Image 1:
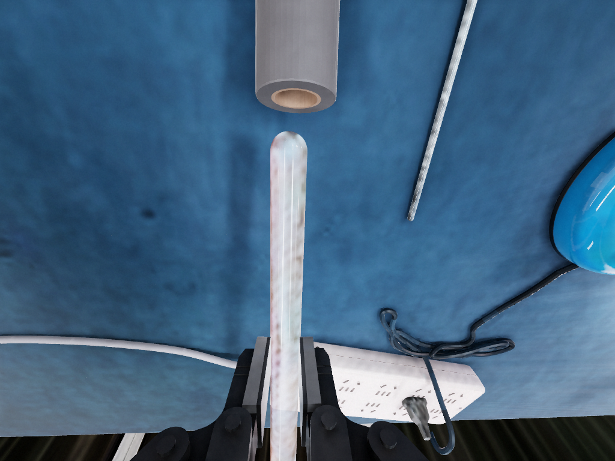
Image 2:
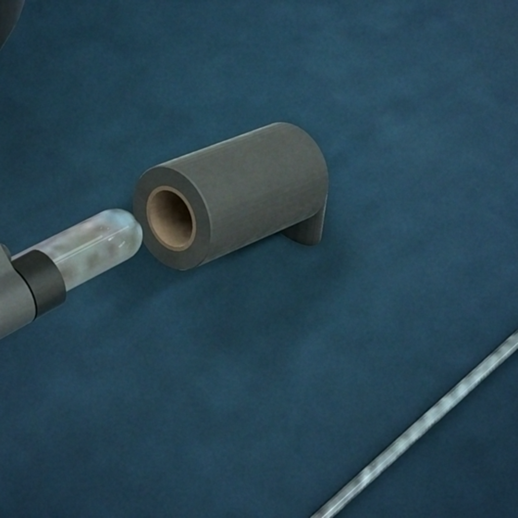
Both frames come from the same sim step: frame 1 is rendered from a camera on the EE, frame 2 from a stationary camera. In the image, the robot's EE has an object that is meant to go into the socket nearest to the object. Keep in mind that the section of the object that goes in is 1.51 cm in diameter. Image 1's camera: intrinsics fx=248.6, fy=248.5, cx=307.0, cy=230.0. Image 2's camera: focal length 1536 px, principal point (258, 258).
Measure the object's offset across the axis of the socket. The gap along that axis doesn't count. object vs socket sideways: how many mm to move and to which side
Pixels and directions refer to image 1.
3 mm, right
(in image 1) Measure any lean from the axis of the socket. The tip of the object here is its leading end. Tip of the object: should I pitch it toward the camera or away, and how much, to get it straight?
Away, 8.6°
